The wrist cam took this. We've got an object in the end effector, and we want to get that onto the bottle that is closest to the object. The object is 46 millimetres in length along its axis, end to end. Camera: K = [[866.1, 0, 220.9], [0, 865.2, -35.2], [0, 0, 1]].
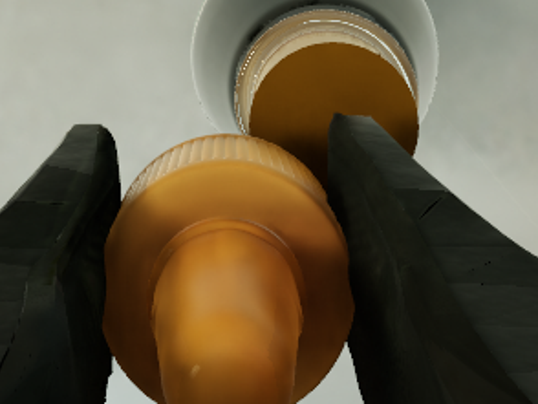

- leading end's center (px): (225, 247)
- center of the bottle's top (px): (333, 126)
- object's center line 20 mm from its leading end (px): (226, 295)
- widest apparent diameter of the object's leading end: 231 px
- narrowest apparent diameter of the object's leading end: 226 px
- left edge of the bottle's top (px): (248, 127)
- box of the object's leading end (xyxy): [111, 132, 339, 363]
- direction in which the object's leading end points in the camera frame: [0.00, 0.05, 1.00]

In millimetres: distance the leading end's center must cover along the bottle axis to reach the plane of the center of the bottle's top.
Hard to tell from nearly end-on: probably 6 to 21 mm. A side view would settle it.
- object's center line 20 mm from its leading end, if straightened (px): (215, 313)
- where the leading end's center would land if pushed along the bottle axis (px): (230, 214)

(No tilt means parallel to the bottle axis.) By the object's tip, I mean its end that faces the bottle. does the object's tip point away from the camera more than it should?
yes

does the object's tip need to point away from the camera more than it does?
no

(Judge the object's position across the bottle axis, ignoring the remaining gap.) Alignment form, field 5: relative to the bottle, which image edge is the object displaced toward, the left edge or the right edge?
Left edge

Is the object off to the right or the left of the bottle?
It's off to the left.

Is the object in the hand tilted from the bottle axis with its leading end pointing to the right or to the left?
left

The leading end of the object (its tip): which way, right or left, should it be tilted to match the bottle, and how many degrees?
Right, 4°

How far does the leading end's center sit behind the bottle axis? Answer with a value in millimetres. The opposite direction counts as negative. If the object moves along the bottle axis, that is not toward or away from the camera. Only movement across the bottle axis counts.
13.3
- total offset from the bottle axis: 20.6 mm
